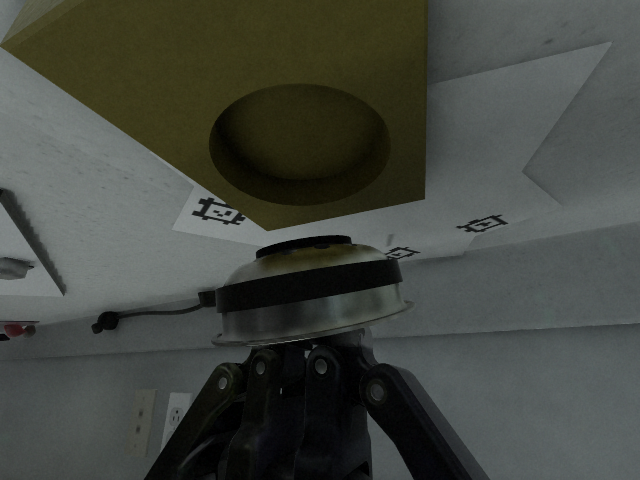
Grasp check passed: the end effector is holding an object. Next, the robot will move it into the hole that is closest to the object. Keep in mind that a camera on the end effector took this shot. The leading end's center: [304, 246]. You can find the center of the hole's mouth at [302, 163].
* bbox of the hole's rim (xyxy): [209, 83, 390, 205]
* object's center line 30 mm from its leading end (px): [314, 316]
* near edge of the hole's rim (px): [300, 83]
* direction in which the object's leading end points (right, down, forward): [-0.16, -0.97, 0.17]
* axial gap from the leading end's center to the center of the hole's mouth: 38.9 mm
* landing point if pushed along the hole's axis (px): [302, 173]
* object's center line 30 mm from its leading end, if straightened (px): [306, 317]
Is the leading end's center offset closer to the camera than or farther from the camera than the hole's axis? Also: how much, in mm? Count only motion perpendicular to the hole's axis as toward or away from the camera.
farther, 7.9 mm
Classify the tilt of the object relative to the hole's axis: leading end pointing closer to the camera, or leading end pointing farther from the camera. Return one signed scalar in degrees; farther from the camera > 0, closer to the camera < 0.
-11
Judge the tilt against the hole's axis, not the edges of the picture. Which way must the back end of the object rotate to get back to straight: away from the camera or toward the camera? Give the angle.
Toward the camera, 11°
